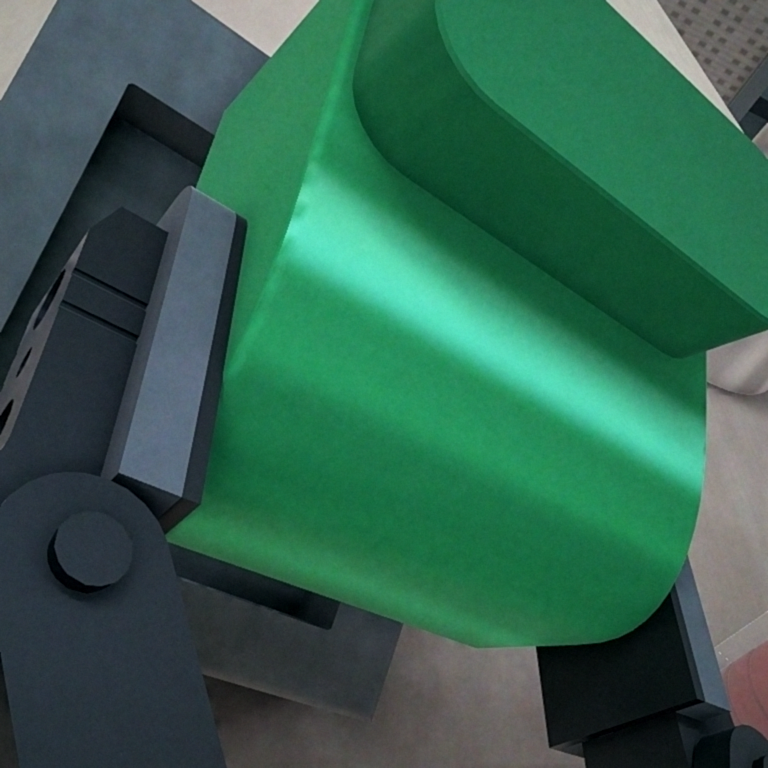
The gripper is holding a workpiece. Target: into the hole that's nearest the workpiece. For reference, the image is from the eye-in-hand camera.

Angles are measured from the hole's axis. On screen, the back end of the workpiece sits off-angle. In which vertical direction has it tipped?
Up
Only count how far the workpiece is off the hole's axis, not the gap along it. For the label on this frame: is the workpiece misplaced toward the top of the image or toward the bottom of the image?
Bottom
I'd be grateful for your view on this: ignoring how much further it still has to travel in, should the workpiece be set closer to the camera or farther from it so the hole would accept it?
closer
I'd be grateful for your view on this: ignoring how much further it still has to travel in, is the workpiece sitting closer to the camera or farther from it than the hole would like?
farther
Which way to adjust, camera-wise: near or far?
Near.
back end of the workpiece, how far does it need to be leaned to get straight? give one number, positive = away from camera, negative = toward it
-8°
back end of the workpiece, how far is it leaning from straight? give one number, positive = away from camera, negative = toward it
+8°
